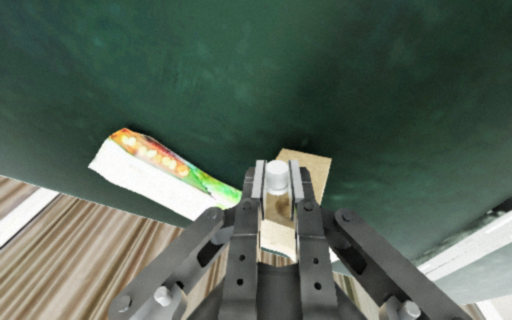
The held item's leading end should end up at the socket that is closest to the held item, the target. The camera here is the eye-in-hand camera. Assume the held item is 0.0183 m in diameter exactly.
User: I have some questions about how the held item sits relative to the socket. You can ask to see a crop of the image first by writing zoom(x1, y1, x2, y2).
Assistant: zoom(220, 140, 320, 240)
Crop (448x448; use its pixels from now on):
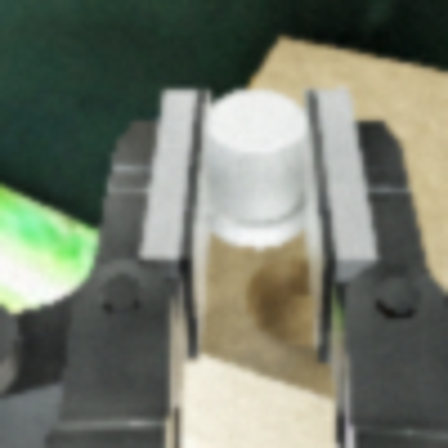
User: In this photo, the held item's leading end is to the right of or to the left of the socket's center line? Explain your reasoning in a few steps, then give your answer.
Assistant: Leading end at [254, 206], socket at [299, 298]
Gap along the axis ≈ 26.6 mm
Pushed straight in, it lands at [252, 308]
Its miss has a component of 46.4 px to the left
Scale that way ≈ 5.5 px/mm
Offset = 46.4 / 5.5 = 8.4 mm
Answer: left
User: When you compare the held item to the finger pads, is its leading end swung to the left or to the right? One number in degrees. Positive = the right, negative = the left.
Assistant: -1
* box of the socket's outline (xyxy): [245, 257, 354, 344]
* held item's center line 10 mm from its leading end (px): [255, 161]
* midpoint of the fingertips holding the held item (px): [256, 160]
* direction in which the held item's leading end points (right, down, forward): [0.05, 0.79, 0.62]
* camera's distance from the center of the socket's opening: 17.3 cm
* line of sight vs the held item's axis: 45 deg
